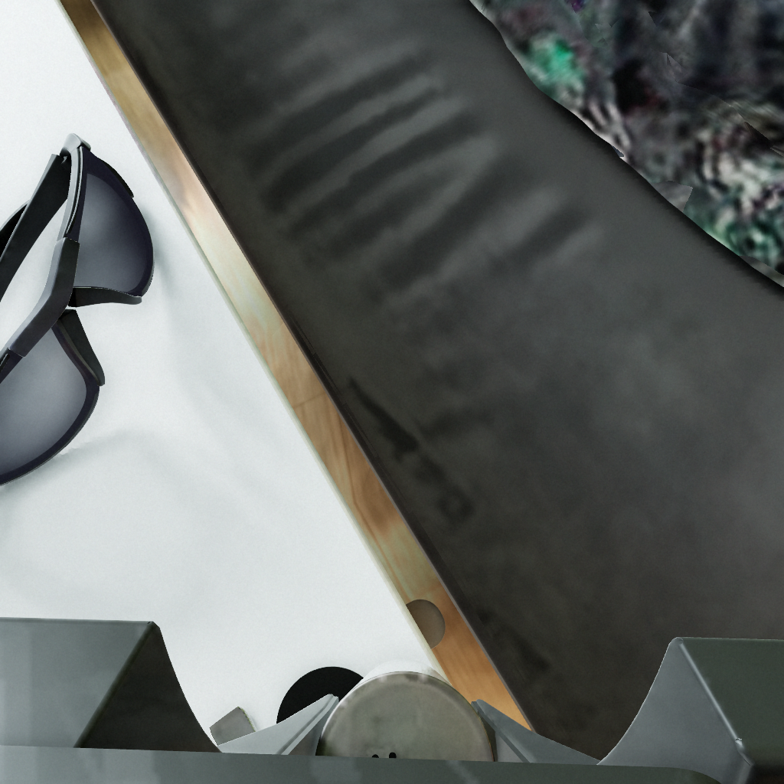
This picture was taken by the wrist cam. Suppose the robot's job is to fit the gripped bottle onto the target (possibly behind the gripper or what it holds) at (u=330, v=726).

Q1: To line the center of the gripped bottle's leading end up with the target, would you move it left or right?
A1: Left
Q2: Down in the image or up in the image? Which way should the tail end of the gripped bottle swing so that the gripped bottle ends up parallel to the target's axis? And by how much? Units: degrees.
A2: Down, 4°
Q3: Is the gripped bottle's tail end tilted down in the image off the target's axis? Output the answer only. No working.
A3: No
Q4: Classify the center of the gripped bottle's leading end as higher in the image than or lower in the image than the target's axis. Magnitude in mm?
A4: Higher, 2.8 mm
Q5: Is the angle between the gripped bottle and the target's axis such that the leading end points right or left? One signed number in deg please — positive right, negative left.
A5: -1
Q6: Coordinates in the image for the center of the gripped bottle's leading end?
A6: (403, 718)
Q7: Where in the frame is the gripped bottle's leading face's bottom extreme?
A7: (404, 782)
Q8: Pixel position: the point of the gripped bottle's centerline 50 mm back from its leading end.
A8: (404, 745)
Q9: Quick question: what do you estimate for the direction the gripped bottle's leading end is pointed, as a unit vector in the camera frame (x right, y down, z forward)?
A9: [0.02, 0.37, 0.93]
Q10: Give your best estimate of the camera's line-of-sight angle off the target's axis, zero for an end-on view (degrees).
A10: 13°
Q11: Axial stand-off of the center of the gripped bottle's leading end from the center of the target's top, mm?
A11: Unclear when looking along the axis: probably 0 to 11 mm. A look from the side would settle it.
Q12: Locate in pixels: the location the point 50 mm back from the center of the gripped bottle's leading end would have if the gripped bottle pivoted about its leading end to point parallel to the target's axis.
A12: (400, 765)
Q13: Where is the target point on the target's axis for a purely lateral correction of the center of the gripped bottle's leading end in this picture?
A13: (329, 728)
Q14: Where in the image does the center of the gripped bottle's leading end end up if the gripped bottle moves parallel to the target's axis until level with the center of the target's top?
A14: (404, 716)
